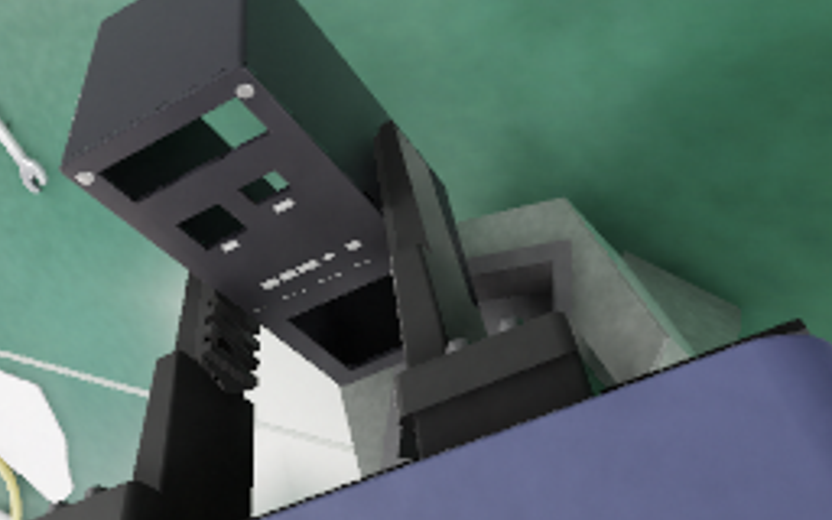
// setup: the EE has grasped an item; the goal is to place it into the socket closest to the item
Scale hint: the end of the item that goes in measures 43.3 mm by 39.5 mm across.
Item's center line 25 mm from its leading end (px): (349, 233)
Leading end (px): (397, 281)
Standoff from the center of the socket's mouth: 19 mm
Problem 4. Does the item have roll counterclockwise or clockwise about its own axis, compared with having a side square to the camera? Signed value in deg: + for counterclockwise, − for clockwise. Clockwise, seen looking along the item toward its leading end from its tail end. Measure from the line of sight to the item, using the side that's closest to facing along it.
-29
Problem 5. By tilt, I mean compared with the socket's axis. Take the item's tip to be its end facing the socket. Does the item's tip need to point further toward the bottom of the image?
No
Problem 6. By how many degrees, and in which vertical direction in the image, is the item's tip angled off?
4° down
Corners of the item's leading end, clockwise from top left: (326, 244), (447, 188), (486, 329), (341, 388)
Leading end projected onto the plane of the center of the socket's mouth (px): (439, 314)
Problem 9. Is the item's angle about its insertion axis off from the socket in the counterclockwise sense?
Yes.
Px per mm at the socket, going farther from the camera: 3.3
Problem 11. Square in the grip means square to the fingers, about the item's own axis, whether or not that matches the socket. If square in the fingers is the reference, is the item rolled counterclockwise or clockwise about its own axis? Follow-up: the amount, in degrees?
0°
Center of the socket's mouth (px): (477, 357)
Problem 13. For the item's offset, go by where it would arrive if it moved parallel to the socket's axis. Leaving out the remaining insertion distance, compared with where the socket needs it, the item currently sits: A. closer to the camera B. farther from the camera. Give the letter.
B
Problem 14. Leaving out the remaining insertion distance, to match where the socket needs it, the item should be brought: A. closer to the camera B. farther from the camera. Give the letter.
A
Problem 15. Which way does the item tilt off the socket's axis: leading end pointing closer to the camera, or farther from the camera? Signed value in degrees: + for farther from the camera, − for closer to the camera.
+7
